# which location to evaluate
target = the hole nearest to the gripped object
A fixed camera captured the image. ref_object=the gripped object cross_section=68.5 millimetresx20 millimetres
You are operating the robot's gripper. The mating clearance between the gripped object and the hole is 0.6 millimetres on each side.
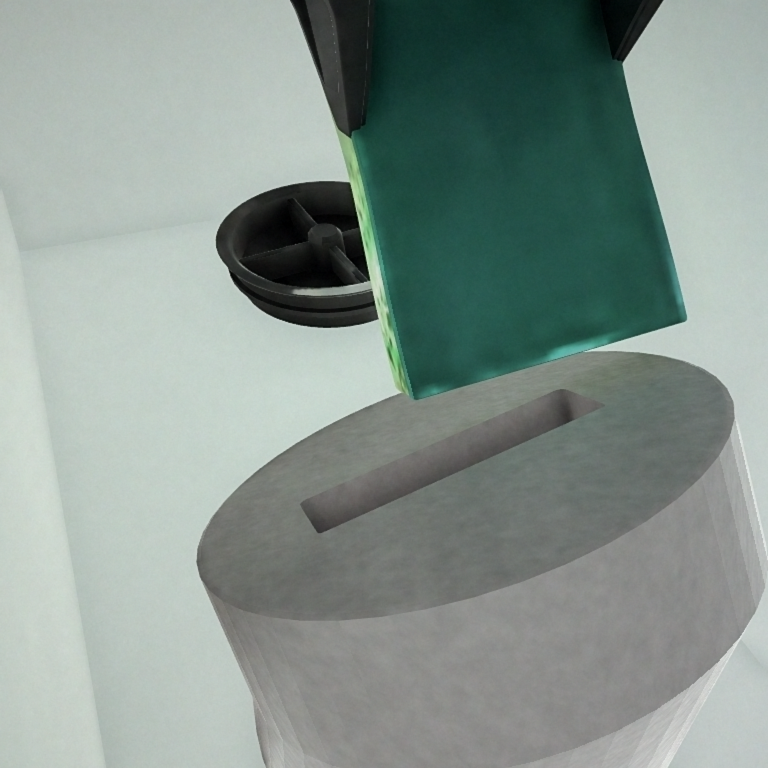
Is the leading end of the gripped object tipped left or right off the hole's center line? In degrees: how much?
Left, 3°

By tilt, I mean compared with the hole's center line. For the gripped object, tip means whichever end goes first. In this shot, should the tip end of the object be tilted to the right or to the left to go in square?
It should be tilted to the right.

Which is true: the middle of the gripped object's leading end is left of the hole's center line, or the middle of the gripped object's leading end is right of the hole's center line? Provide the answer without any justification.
Right

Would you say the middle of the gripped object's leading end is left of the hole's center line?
No

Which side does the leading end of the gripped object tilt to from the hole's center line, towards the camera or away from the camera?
Towards

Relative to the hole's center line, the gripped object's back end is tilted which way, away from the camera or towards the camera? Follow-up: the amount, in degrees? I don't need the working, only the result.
Away, 8°

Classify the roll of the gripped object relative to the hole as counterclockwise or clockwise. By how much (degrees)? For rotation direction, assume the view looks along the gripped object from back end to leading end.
Clockwise, 4°

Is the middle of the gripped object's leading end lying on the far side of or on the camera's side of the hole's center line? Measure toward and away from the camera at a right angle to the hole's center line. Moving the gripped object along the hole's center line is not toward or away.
Far side

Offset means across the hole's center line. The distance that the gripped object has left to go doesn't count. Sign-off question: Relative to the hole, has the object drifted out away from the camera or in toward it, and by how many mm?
Out away from the camera, 18.9 mm
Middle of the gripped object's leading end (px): [539, 358]
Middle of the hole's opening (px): [450, 454]
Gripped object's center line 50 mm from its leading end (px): [489, 150]
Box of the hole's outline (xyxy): [298, 387, 607, 534]
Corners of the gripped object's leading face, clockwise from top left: [396, 394], [648, 320], [689, 321], [414, 402]
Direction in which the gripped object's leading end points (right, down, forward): [0.26, 0.96, 0.13]

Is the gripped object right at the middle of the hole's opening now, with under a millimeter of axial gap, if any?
No
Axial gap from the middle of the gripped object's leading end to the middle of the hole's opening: 9.6 mm
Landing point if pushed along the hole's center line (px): [550, 394]
